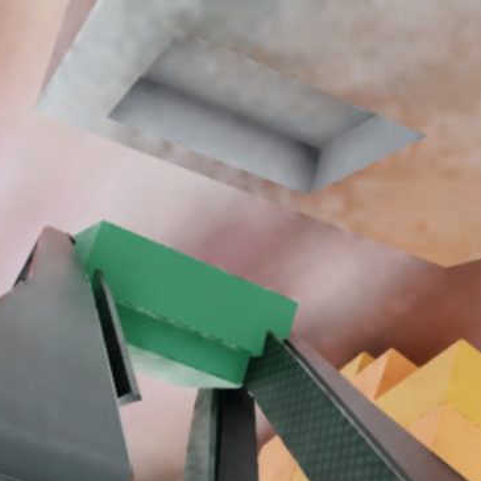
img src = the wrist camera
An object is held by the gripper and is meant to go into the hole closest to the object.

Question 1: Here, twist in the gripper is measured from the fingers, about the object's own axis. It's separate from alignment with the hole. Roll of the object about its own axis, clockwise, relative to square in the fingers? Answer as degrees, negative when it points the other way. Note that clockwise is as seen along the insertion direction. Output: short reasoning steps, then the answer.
Across its leading end, its midline runs from (71, 236) to (252, 310)
Square in the fingers, that would run from (71, 236) to (253, 310)
So it's rolled about 0°
Answer: 0

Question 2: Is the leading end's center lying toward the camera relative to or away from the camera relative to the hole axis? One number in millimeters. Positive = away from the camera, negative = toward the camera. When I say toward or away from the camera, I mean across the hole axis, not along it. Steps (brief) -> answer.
Leading end at (165, 274), hole at (254, 125)
Gap along the axis ≈ 20.9 mm
Pushed straight in, it lands at (199, 151)
Its miss has a component of 38.8 px away from the camera
Scale that way ≈ 2.48 px/mm
Offset = 38.8 / 2.48 = 15.6 mm
Answer: 15.6

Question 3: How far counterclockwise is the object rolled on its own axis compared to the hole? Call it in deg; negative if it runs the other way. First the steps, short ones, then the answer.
Across its leading end, its midline runs from (71, 236) to (252, 310)
Matched to the hole, that would run from (70, 237) to (255, 310)
So it's rolled about 3° clockwise
Answer: -3

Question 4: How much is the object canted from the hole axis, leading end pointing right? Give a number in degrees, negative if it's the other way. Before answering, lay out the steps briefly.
Leading end at (165, 274)
10 mm back along its center line: (145, 335)
If it were straight, that would be at (148, 336)
The difference has a component of 3.5 px left
At about 6.62 px/mm, that's 3.5 / 6.62 = 0.5 mm
Its rear end leans asin(0.5 / 10) = 3° that way, so its leading end points right
Answer: 3

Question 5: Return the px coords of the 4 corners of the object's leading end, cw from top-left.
(46, 249), (102, 219), (299, 302), (213, 317)

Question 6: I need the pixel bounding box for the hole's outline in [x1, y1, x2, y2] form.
[106, 29, 428, 195]

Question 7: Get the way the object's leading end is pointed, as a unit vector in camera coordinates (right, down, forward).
[0.29, -0.93, 0.23]

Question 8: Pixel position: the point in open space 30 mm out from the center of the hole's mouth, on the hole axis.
(202, 325)
